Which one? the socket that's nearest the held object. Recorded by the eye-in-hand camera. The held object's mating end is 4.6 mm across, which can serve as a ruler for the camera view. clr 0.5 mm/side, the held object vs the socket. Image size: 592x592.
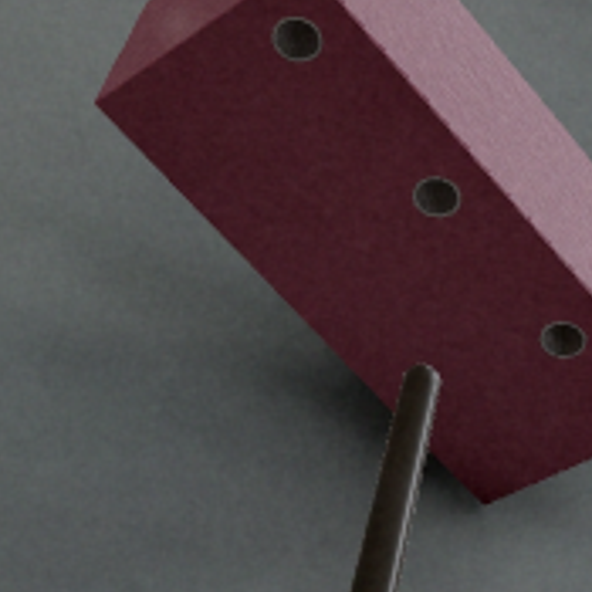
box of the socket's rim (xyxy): [416, 179, 457, 214]
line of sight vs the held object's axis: 45°
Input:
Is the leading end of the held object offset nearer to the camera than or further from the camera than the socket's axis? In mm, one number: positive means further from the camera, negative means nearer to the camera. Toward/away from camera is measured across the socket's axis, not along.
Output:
0
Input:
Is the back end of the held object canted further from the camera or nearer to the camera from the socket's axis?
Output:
further
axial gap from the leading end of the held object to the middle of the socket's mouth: 35 mm
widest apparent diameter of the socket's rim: 42 px
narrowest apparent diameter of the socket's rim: 34 px
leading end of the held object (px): [423, 373]
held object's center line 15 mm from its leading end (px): [401, 467]
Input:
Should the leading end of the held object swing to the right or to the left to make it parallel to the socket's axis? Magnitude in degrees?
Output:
1° left
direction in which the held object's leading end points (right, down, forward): [0.20, -0.67, 0.71]
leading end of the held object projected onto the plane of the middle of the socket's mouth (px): [459, 202]
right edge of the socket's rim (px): [457, 201]
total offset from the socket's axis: 3 mm
